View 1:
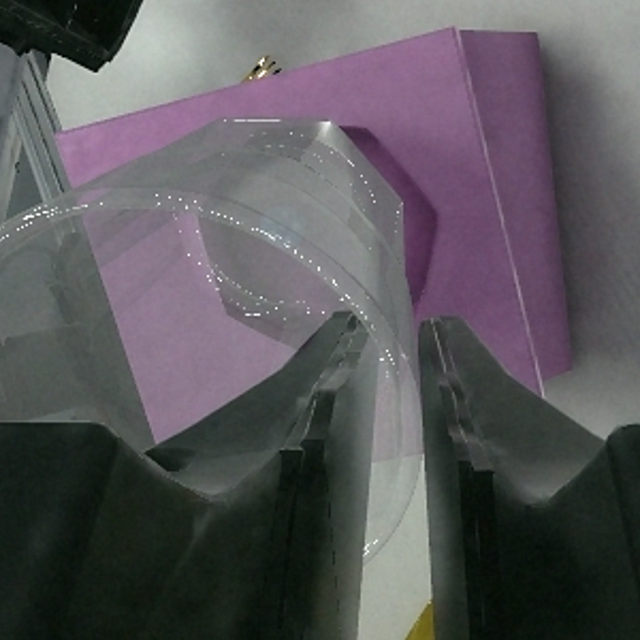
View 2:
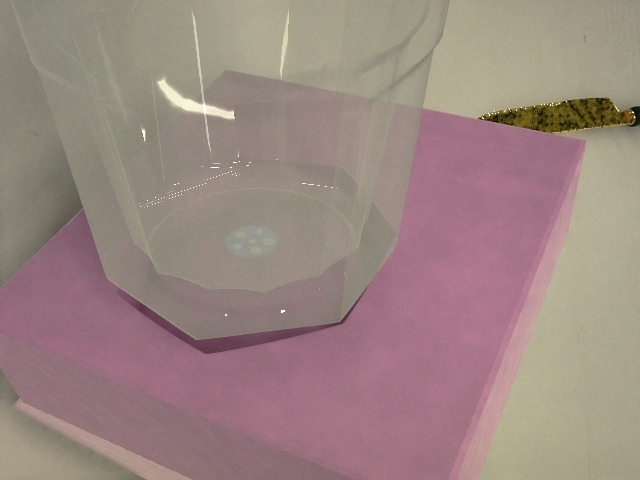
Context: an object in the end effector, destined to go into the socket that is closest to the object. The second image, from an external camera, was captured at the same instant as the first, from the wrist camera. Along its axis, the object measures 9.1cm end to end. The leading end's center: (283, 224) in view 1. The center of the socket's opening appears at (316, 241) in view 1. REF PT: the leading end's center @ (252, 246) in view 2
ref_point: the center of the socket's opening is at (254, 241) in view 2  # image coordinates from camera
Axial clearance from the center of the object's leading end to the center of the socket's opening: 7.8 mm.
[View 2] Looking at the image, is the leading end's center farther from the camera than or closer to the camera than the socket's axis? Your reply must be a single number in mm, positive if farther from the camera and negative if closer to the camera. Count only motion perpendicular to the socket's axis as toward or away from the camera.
-9.7
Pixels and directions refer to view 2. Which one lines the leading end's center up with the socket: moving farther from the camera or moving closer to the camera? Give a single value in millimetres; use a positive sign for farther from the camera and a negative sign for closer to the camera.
+9.7
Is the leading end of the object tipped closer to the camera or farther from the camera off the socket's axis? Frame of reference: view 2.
closer
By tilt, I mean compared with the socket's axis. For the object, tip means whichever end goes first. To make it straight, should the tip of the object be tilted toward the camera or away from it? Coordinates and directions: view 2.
The tip should be tilted 7.1° away from the camera.
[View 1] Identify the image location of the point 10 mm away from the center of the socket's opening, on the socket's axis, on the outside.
(309, 250)
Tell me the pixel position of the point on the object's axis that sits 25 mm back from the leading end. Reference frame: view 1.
(261, 263)
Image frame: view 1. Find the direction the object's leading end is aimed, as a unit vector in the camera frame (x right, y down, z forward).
[0.10, -0.36, 0.93]
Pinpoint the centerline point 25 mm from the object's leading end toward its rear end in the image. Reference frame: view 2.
(246, 151)
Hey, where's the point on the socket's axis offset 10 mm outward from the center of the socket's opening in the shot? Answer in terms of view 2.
(247, 211)
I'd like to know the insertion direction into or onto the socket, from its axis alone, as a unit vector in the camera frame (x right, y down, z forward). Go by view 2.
[0.09, 0.71, 0.69]
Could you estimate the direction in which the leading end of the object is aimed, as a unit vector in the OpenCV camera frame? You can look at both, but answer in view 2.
[-0.01, 0.81, 0.58]
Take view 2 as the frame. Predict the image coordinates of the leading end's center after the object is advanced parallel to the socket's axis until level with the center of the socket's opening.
(257, 268)
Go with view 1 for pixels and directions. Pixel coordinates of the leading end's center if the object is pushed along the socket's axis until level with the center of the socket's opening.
(290, 219)
